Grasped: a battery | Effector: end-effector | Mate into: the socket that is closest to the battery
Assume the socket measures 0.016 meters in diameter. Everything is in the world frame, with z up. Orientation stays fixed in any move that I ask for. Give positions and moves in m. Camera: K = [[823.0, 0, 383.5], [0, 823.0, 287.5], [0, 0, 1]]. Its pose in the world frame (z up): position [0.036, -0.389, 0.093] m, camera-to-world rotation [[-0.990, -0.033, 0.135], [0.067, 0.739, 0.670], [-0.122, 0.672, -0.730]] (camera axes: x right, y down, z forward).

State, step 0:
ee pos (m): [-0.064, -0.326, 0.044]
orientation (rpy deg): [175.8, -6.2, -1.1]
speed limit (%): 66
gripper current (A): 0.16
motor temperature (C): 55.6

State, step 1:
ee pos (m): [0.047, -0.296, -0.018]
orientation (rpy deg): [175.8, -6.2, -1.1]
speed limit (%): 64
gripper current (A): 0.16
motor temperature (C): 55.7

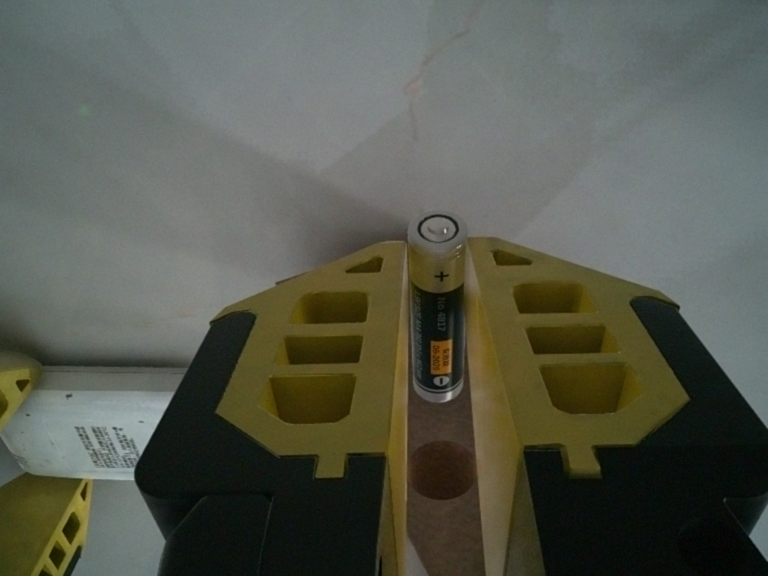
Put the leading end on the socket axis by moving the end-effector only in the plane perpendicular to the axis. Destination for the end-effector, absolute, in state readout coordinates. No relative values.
[0.047, -0.296, -0.015]
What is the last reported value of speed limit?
64%
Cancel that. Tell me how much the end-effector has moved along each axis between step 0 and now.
[0.111, 0.030, -0.062]
